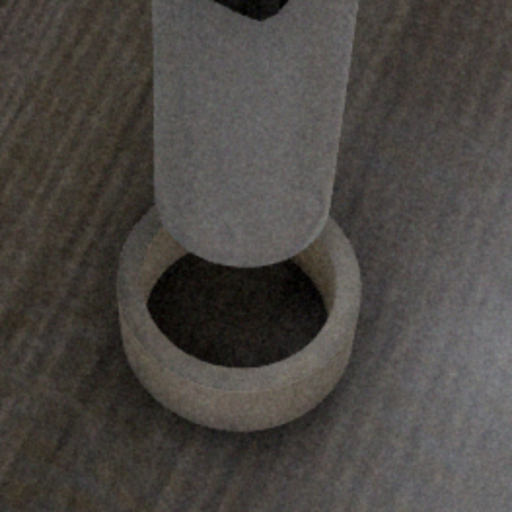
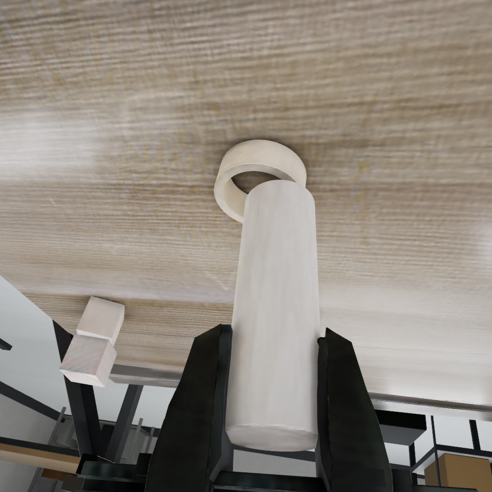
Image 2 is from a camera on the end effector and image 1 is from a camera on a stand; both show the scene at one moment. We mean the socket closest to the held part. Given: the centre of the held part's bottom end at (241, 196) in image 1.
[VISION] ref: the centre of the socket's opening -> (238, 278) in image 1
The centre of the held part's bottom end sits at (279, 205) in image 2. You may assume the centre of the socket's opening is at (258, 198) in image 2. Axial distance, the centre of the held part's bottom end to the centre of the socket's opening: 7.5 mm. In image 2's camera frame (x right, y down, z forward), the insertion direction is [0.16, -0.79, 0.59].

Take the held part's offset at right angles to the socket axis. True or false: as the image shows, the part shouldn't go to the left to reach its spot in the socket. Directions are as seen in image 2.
False
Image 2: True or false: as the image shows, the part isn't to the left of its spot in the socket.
True
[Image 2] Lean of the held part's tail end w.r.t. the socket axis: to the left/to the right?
Right
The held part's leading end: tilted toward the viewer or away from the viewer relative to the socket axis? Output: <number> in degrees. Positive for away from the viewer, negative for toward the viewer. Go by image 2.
2
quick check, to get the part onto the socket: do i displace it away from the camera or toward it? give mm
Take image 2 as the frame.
away from the camera, 6 mm
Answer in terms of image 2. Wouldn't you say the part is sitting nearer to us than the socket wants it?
Yes
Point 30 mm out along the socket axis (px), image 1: (243, 181)
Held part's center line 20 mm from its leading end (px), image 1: (246, 119)
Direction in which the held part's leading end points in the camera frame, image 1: [0.06, 0.67, 0.74]
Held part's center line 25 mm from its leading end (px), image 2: (278, 251)
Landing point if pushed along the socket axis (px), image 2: (281, 192)
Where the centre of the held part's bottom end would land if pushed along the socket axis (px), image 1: (240, 219)
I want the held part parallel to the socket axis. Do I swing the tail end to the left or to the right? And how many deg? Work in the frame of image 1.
0 deg
